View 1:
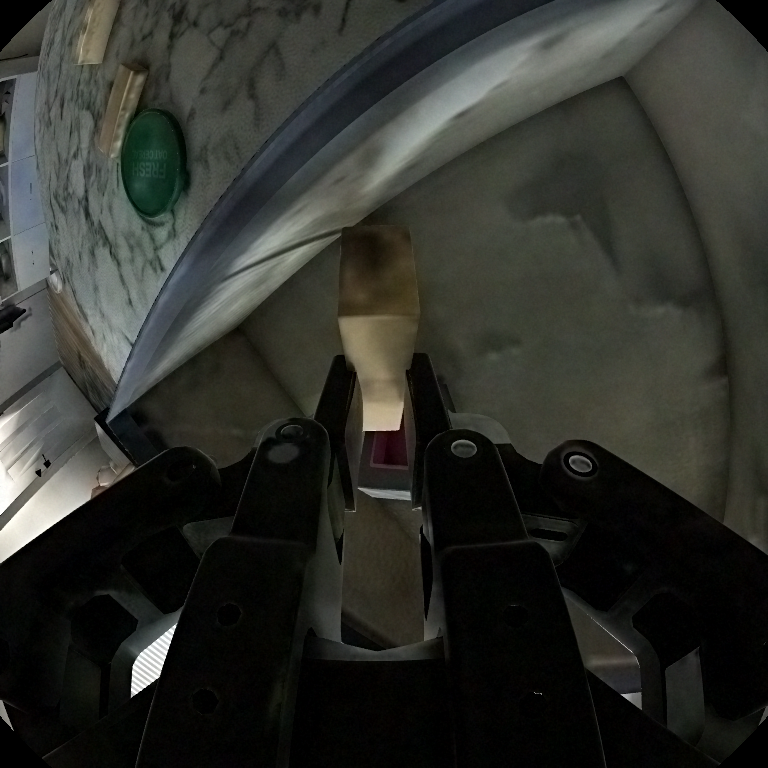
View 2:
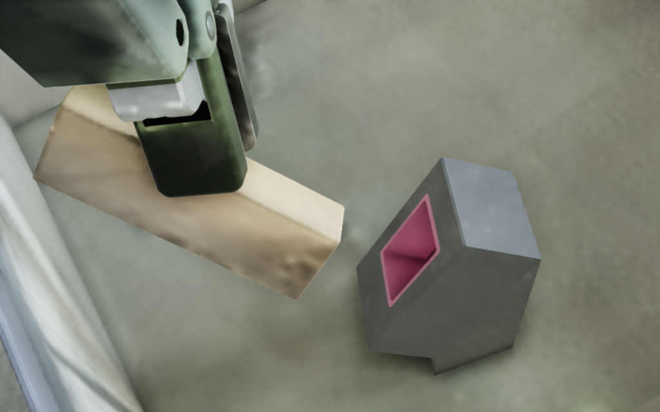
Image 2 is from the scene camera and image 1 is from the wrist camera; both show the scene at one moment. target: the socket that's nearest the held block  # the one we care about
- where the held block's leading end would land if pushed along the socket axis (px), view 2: [398, 266]
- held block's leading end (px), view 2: [321, 254]

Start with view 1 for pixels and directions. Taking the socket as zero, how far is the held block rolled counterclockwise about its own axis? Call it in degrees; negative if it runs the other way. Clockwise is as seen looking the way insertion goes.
9

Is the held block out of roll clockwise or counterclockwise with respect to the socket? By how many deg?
9° counterclockwise
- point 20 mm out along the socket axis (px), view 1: [381, 418]
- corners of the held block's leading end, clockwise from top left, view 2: [345, 205], [341, 241], [297, 302], [303, 265]

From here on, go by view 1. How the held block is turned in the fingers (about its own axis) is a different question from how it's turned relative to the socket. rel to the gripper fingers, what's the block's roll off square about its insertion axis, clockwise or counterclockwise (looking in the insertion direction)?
counterclockwise

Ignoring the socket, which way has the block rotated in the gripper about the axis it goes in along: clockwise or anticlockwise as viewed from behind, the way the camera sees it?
anticlockwise
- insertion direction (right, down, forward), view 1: [0.29, 0.47, 0.83]

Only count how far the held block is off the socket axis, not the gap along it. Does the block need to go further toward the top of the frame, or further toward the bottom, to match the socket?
Further toward the bottom

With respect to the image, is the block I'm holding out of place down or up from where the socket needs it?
up
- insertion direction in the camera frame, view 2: [0.91, 0.17, 0.37]
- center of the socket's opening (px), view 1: [394, 436]
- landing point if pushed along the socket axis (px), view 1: [394, 423]

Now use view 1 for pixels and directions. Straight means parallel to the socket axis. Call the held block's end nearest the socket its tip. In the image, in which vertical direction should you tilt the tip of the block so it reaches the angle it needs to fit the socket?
Down

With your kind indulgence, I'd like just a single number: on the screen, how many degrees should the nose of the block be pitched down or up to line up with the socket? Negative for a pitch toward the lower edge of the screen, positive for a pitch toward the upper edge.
-6°
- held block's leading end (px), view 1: [378, 400]

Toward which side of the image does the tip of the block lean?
Left
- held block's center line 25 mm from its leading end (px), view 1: [376, 373]
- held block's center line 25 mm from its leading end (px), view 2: [237, 214]
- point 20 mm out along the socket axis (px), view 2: [342, 240]
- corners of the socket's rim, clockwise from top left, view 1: [380, 409], [416, 409], [410, 465], [372, 463]
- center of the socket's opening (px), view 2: [407, 251]
